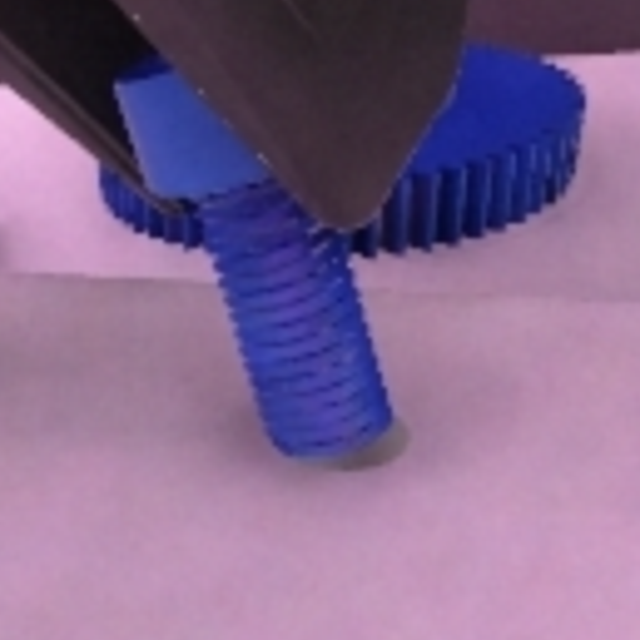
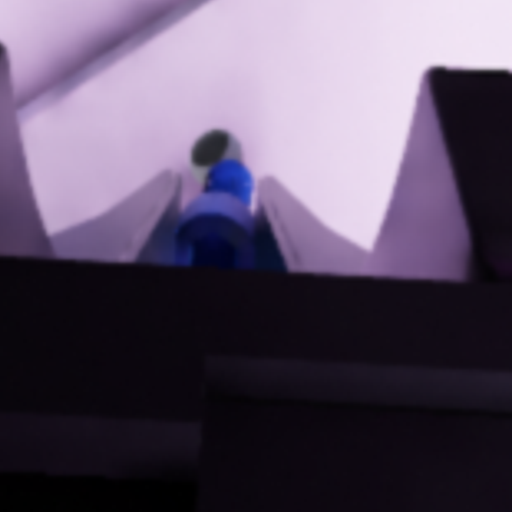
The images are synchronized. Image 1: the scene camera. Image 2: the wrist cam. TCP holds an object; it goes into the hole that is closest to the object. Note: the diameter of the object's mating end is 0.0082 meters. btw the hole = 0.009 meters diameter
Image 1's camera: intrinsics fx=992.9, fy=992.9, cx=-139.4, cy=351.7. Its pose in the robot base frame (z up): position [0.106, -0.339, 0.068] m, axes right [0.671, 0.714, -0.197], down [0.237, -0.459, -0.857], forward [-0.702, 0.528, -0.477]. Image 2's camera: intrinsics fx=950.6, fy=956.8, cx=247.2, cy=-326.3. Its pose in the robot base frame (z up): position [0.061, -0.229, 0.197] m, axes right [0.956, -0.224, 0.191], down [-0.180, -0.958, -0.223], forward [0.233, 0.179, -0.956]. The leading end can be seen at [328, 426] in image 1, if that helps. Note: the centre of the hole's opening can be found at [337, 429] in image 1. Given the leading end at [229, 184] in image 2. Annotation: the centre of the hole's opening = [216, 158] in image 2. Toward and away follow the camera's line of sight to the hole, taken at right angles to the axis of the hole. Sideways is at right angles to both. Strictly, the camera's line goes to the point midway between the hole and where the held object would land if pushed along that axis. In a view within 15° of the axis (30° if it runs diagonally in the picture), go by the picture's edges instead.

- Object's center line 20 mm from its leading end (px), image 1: [246, 160]
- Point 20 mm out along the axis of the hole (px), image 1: [347, 174]
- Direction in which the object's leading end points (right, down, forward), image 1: [0.40, 0.88, 0.28]
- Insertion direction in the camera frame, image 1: [0.20, 0.86, 0.48]
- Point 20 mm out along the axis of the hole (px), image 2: [237, 193]
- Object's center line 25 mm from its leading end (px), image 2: [212, 252]
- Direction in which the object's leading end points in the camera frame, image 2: [0.08, 0.14, 0.99]
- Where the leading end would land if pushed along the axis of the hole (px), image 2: [226, 179]
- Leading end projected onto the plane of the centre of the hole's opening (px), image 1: [327, 459]
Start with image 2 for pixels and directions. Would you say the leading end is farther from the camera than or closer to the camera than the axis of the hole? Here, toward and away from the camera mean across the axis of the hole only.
Farther
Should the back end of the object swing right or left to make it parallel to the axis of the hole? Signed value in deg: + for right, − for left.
16
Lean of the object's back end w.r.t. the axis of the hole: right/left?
Left
